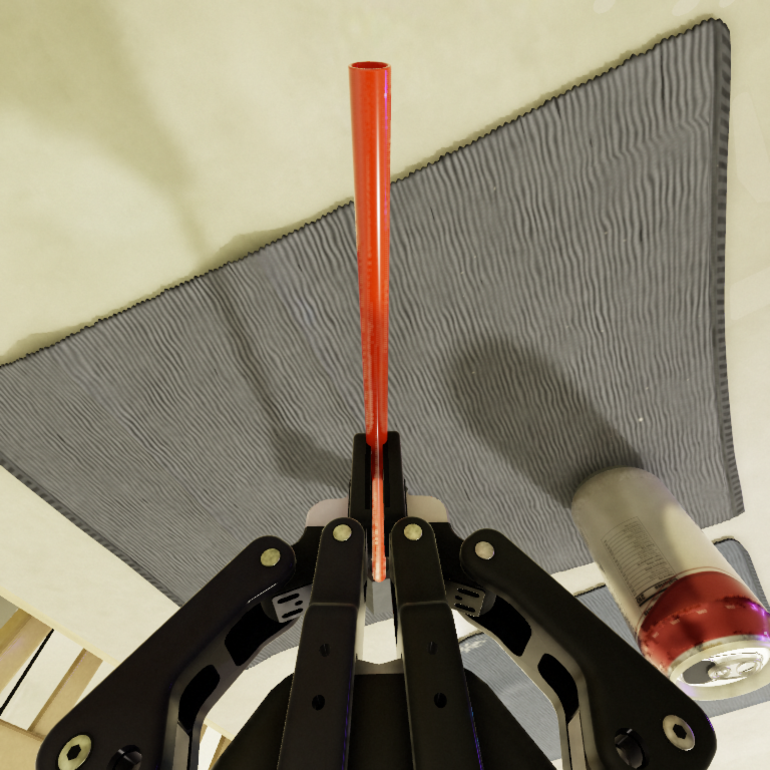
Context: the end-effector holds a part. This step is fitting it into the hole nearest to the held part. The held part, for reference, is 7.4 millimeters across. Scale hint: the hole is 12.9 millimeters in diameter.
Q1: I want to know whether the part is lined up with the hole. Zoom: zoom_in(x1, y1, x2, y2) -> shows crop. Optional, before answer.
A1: zoom_in(320, 510, 430, 620)
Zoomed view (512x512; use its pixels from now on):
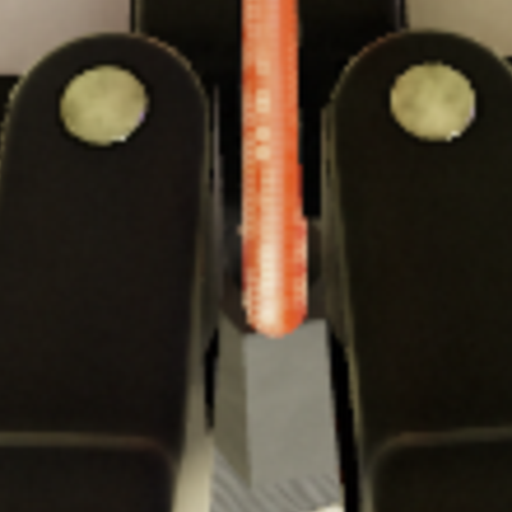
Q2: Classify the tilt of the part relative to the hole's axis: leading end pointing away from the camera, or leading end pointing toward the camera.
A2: Away
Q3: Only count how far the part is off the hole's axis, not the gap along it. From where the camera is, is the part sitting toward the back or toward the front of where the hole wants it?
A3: front
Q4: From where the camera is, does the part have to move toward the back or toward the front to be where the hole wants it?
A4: back
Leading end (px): (275, 303)
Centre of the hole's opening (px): (275, 253)
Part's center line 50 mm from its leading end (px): (272, 116)
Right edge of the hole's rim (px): (326, 251)
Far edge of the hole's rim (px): (273, 208)
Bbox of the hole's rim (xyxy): [223, 208, 326, 300]
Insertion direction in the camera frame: [0.01, 0.86, 0.52]
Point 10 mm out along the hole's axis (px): (273, 201)
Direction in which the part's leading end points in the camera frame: [0.00, 0.70, 0.72]
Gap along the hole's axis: 3.4 mm
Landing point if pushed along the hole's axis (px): (276, 321)
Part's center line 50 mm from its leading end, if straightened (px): (265, 8)
